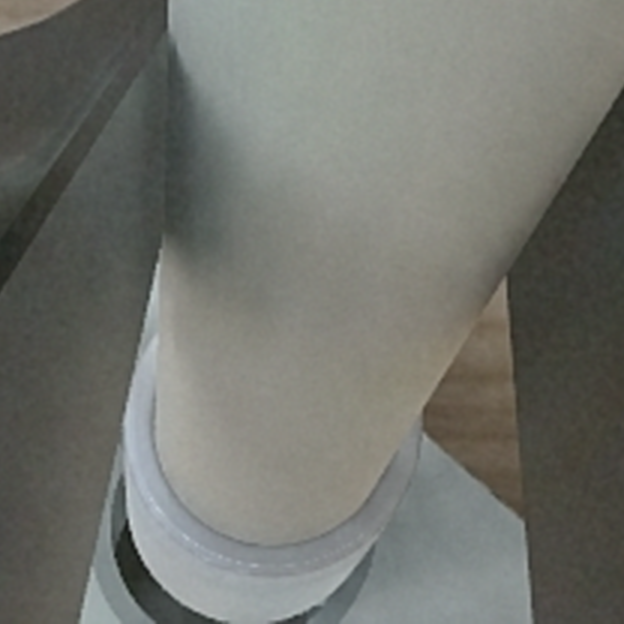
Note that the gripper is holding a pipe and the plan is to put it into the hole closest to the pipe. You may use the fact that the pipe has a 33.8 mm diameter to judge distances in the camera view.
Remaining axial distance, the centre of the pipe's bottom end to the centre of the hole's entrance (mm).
Hard to tell when looking along the axis: roughly 0 to 27 mm. A side view would settle it.

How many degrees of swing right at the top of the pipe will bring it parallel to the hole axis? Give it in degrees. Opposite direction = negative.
0
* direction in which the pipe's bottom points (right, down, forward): [-0.14, 0.49, 0.86]
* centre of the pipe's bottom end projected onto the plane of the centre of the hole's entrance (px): [244, 523]
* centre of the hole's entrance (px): [234, 517]

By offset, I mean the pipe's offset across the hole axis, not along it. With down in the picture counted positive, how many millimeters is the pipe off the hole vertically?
1 mm

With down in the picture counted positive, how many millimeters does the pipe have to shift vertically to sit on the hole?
-1 mm
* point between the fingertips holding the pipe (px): [344, 9]
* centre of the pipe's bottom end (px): [253, 490]
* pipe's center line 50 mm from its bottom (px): [279, 403]

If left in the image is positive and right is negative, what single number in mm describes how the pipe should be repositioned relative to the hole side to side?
+1 mm

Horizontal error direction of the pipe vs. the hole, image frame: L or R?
R

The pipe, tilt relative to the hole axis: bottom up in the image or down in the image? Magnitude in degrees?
up, 2 degrees

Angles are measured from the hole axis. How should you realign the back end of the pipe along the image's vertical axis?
Tilt it up
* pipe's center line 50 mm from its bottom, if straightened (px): [281, 385]
